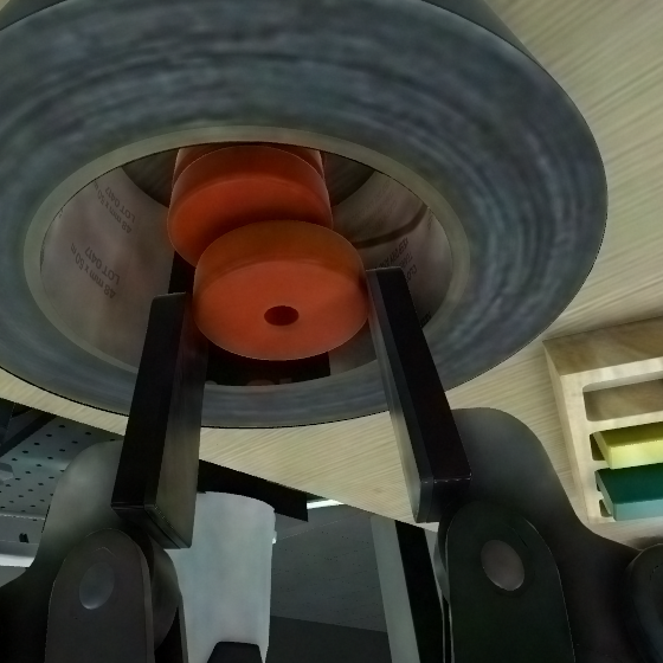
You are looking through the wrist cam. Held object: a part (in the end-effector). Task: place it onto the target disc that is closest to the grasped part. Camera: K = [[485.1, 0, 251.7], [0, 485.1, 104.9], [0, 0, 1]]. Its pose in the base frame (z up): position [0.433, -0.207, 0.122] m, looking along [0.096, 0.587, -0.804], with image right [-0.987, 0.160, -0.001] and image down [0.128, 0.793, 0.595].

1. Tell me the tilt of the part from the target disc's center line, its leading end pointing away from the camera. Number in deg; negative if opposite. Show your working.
Leading end at (278, 273)
10 mm back along its center line: (281, 314)
If it were straight, that would be at (280, 315)
The difference has a component of 0.9 px nearer to the camera
At about 2.64 px/mm, that's 0.9 / 2.64 = 0.3 mm
Its back end leans asin(0.3 / 10) = 2° that way, so its leading end points further from the camera
So: 2
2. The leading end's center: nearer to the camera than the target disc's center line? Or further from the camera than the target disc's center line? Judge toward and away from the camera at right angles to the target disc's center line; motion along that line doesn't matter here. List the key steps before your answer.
Leading end at (278, 273), target disc at (250, 235)
Gap along the axis ≈ 4.6 mm
Pushed straight on, it lands at (277, 255)
Its miss has a component of 20.7 px further from the camera
Scale that way ≈ 2.79 px/mm
Offset = 20.7 / 2.79 = 7.4 mm
So: further
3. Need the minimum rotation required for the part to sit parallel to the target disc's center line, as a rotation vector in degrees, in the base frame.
[-2, 1, 0]
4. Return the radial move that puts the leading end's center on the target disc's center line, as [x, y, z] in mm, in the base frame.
[5.2, -8.2, 0.0]
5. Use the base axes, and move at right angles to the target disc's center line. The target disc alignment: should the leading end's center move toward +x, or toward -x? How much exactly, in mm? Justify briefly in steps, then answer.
Move to the right ≈ -6.2 mm, along [-0.99, 0.13, 0.00]
Move further from the camera ≈ -7.4 mm, along [0.13, 0.99, 0.00]
x: -6.2 × -0.99 + -7.4 × 0.13 = 5.2 mm
So: +x, 5.2 mm
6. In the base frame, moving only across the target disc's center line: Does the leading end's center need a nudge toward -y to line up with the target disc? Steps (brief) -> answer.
Move to the right ≈ -6.2 mm, along [-0.99, 0.13, 0.00]
Move further from the camera ≈ -7.4 mm, along [0.13, 0.99, 0.00]
y: -6.2 × 0.13 + -7.4 × 0.99 = -8.1 mm
So: yes
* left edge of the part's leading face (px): (195, 275)
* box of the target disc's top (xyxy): [166, 177, 333, 283]
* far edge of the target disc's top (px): (252, 284)
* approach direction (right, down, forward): [0.00, -0.59, 0.80]
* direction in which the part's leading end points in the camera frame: [-0.01, -0.57, 0.82]
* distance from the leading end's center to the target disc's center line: 9.7 mm
